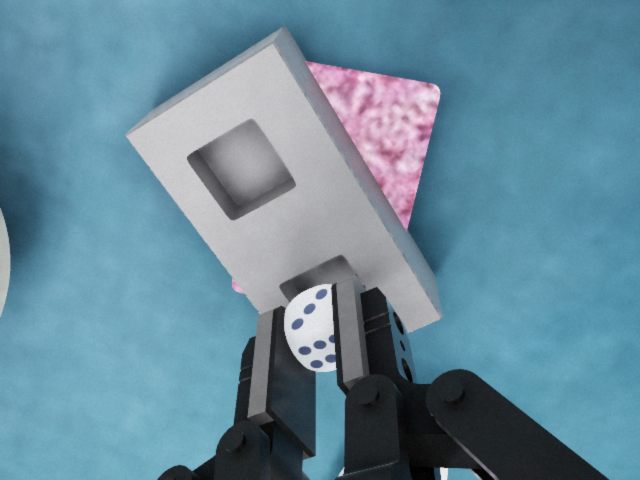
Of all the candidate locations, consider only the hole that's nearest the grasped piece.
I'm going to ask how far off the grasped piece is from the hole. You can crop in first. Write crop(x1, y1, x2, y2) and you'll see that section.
crop(240, 180, 440, 380)
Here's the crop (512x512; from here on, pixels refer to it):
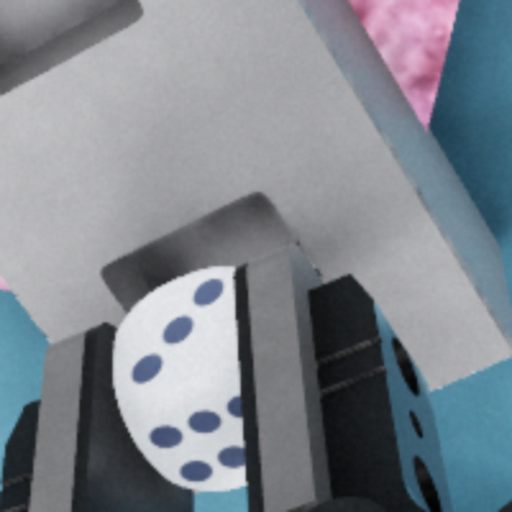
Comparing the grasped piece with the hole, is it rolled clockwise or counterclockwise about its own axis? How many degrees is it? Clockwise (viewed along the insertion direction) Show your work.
Across its leading end, its midline runs from [147, 350] to [280, 292]
Matched to the hole, that would run from [149, 351] to [279, 290]
So it's rolled about 2° clockwise
Answer: 2° clockwise
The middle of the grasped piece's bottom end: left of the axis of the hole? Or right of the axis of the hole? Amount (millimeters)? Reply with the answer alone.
1.4 mm left
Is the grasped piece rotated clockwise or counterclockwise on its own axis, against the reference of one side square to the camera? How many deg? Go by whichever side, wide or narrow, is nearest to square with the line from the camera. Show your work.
Across its leading end, its midline runs from [147, 350] to [280, 292]
Square to the camera, that would run from [137, 327] to [289, 316]
So it's rolled about 26° counterclockwise
Answer: 26° counterclockwise
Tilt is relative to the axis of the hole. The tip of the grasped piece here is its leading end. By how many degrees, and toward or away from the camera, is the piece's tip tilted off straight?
10 degrees, toward the camera.
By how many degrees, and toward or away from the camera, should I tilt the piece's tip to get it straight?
10 degrees, away from the camera.
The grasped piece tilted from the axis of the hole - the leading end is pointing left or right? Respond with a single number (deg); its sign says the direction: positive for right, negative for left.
-7
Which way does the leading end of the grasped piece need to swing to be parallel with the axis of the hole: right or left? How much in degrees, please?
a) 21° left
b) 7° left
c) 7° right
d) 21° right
c
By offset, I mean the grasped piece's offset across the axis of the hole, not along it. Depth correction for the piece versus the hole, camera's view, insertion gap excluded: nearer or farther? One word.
farther
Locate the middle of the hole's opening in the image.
[227, 301]
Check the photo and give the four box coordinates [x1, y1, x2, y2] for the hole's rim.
[94, 186, 359, 408]
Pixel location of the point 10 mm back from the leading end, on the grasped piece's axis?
[217, 385]
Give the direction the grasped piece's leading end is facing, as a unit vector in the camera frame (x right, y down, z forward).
[-0.04, -0.62, 0.79]
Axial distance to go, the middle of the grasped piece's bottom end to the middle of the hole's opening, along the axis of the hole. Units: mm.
8.7 mm
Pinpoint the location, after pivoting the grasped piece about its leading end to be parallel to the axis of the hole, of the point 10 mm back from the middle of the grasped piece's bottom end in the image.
[207, 372]
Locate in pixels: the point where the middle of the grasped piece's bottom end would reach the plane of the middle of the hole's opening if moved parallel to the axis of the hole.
[218, 281]
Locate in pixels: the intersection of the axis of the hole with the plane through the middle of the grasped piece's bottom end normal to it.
[223, 342]
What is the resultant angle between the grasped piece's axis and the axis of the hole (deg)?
13
